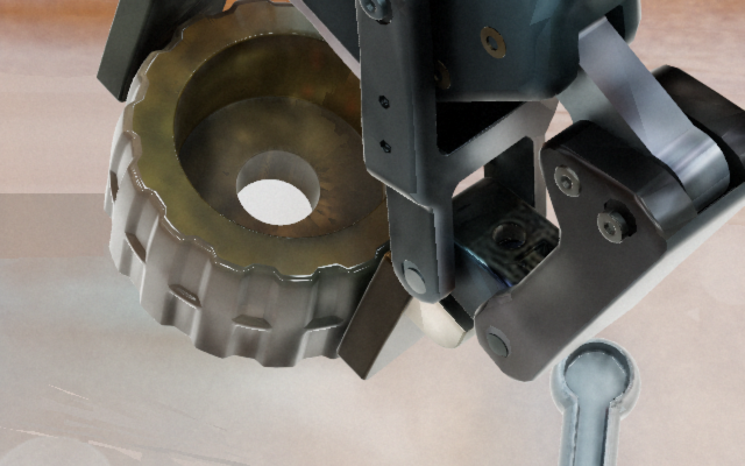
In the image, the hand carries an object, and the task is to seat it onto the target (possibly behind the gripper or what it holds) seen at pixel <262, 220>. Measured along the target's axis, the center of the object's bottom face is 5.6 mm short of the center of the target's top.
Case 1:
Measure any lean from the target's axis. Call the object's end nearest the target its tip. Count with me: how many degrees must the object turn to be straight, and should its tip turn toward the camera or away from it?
3.2 degrees, away from the camera.
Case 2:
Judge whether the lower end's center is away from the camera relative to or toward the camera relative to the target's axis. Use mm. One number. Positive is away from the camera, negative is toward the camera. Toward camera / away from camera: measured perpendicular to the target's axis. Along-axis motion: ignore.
-2
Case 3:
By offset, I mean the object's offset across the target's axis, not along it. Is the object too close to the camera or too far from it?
Too close
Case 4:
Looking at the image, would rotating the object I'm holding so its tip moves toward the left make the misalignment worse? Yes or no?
Yes
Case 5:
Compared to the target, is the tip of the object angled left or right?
Left.
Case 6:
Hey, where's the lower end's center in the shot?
(271, 218)
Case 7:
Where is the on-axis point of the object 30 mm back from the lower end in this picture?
(289, 138)
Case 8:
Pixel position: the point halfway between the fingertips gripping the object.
(258, 213)
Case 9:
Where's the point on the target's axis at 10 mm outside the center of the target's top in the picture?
(262, 198)
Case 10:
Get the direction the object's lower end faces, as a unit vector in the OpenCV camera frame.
[-0.13, 0.46, 0.88]
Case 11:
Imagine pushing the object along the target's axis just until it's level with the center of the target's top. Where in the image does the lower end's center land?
(271, 230)
